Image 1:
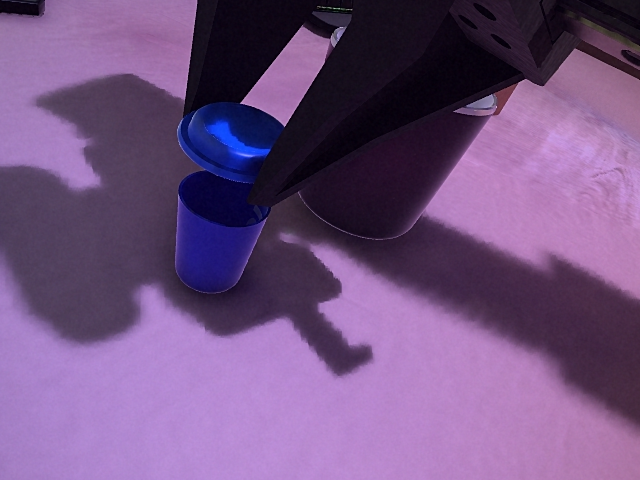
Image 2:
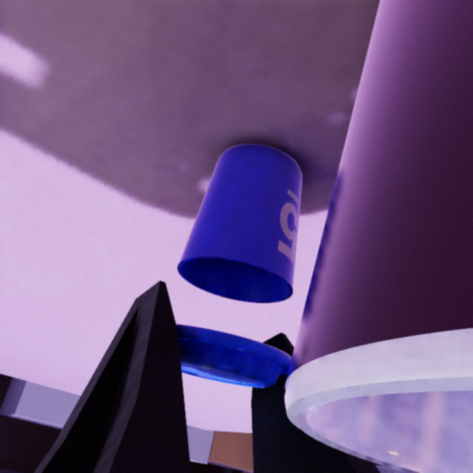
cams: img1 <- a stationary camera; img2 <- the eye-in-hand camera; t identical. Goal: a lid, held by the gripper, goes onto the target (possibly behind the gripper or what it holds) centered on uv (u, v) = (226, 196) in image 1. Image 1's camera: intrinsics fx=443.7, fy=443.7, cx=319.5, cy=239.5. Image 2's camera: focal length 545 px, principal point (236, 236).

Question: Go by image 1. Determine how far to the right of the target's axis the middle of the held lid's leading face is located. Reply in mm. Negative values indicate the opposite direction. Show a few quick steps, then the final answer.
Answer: Leading end at (239, 146), target at (226, 196)
Gap along the axis ≈ 17.8 mm
Pushed straight on, it lands at (228, 191)
Its miss has a component of 1.0 px to the right
Scale that way ≈ 3.04 px/mm
Offset = 1.0 / 3.04 = 0.3 mm
Answer: 0.3
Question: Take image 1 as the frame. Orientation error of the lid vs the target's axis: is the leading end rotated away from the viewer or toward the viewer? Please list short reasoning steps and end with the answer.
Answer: If it were straight, the lid would be seen about 61° from end-on
It's seen about 57° from end-on
Its tail end leans 61 - 57 = 4° toward the viewer, so its leading end points away from the viewer
Answer: Away
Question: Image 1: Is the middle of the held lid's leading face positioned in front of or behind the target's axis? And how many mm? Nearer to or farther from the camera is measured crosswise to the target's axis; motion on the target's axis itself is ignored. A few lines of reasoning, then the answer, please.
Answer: Image 1: leading end at (239, 146), target at (226, 196)
Image 2: leading end at (218, 344), target at (234, 281)
Let g be the gap along the axis, d the offset away from image 1's camera, and s the offset to the right in image 1
s ≈ 0.3 mm
In image 1 it looks 16.5 mm out along the axis: 0.81 g + 0.58 d = 16.5
In image 2 it looks 15.6 mm out along the axis: 0.94 g - 0.32 d - 0.08 s = 15.6
Solving: g = 17.8 mm, d = 3.5 mm
Answer: 3.5 mm behind
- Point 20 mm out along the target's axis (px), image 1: (238, 145)
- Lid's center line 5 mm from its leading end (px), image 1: (242, 133)
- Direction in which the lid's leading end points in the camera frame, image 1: [-0.31, 0.69, 0.65]
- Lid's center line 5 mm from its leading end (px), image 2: (213, 364)
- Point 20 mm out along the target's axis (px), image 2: (217, 356)
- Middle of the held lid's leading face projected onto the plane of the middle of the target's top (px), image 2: (233, 276)
